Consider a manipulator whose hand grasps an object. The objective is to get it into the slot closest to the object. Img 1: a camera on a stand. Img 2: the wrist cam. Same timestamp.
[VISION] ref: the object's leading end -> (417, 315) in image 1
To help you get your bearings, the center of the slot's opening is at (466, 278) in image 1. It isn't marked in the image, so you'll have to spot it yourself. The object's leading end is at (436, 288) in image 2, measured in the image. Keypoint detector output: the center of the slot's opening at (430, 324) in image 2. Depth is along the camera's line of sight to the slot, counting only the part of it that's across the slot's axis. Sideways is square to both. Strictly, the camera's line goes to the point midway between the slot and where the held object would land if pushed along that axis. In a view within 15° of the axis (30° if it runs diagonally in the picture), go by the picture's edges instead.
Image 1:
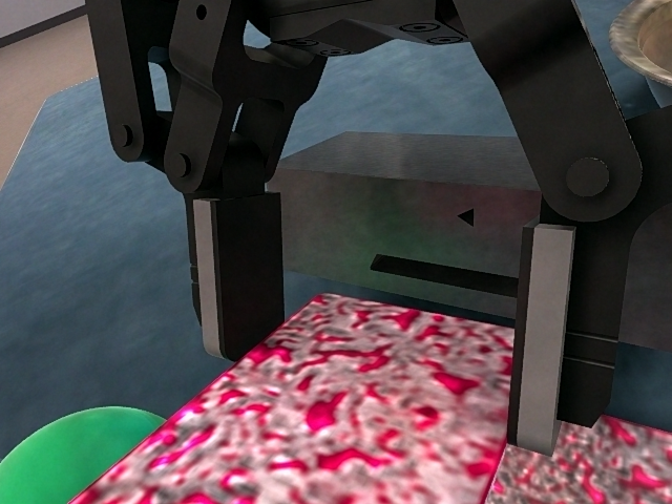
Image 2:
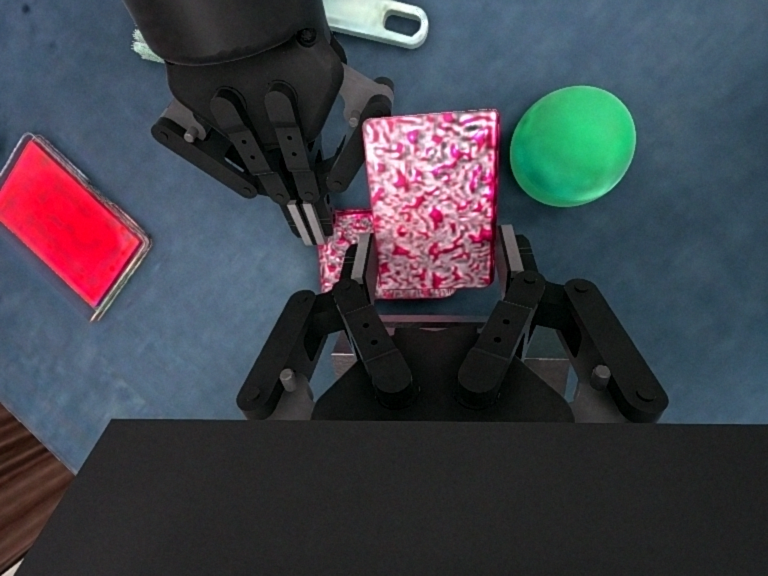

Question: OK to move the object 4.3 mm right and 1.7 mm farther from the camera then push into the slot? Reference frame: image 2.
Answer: Not yet. That move goes the wrong way. Turn the object 2 degrees clockwise, as seen from its back end. Move the object 4.3 mm left and 1.7 mm farther from the camera. Then push it straight in.
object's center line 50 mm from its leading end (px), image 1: (305, 456)
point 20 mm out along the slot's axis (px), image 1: (441, 313)
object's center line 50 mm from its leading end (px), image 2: (433, 199)
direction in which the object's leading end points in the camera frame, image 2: [0.10, 0.86, 0.50]
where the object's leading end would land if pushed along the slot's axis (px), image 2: (438, 326)
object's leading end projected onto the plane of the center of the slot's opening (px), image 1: (451, 271)
